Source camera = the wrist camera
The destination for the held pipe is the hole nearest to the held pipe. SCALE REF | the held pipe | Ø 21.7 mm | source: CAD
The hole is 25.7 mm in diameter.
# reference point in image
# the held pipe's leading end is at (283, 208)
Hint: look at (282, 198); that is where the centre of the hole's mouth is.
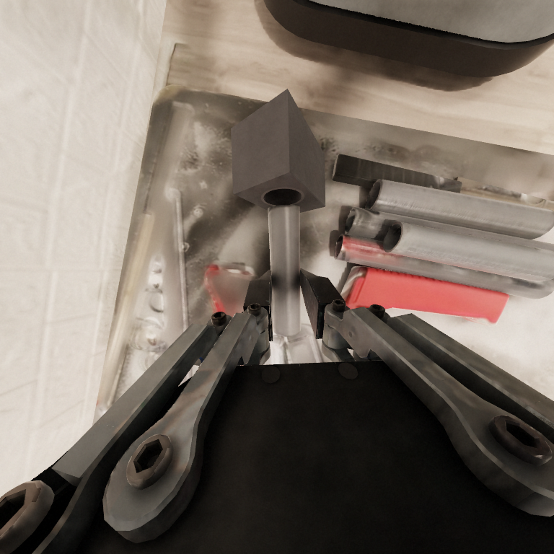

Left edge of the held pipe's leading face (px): (267, 208)
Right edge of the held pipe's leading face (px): (299, 207)
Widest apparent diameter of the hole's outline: 38 px
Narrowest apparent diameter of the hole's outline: 17 px
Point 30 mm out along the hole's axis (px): (283, 242)
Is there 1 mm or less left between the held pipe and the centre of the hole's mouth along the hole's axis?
No
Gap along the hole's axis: 6.1 mm
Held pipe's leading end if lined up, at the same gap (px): (282, 207)
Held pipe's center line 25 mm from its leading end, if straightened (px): (284, 244)
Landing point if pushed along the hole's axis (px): (283, 199)
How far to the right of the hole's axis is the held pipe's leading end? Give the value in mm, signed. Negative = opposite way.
0.6
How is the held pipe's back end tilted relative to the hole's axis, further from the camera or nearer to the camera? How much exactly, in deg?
11° further
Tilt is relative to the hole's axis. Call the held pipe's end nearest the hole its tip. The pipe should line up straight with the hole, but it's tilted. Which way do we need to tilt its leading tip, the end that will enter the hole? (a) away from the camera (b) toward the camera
a
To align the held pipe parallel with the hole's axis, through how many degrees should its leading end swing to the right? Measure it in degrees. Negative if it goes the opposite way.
0
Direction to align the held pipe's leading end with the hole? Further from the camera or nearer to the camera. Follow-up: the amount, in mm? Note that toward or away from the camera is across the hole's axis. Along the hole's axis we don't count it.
1.9 mm nearer
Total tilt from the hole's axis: 11°
